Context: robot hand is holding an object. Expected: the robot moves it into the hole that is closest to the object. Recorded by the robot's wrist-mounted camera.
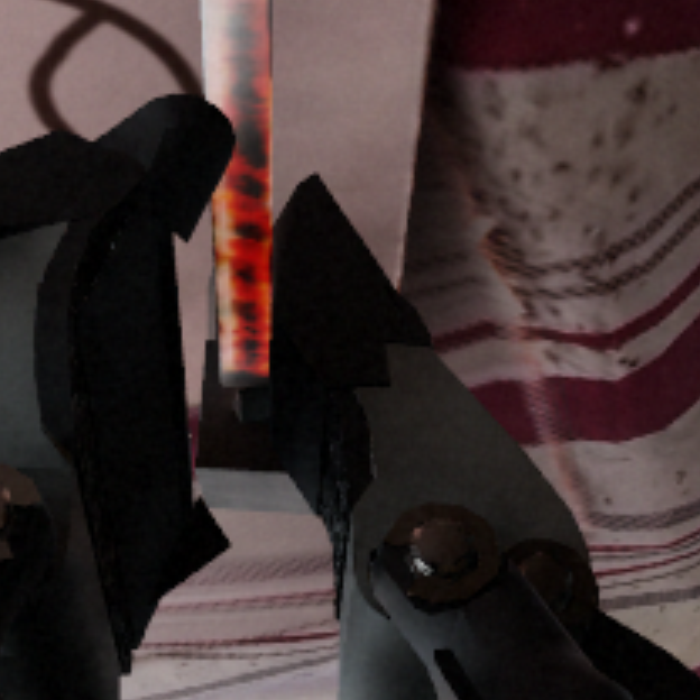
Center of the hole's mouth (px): (274, 404)
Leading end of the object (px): (246, 383)
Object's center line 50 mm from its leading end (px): (237, 66)
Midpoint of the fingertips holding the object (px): (242, 234)
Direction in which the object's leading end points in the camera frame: [0.02, 0.74, 0.68]
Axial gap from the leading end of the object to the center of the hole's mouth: 1.5 mm
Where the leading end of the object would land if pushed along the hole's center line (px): (246, 387)
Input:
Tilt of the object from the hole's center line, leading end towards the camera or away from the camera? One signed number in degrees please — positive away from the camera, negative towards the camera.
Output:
-20
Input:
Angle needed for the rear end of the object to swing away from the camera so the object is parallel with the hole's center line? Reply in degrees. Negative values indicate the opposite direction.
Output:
-20
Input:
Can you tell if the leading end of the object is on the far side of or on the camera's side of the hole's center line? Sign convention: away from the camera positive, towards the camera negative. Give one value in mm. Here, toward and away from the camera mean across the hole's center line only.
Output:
2.4
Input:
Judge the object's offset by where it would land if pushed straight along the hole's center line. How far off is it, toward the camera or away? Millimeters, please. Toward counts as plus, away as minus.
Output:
-2.4 mm
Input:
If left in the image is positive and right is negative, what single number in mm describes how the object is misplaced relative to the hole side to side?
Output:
+3.5 mm
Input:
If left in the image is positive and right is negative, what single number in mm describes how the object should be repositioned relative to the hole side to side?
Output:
-3.5 mm
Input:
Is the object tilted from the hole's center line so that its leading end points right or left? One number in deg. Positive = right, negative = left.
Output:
-1
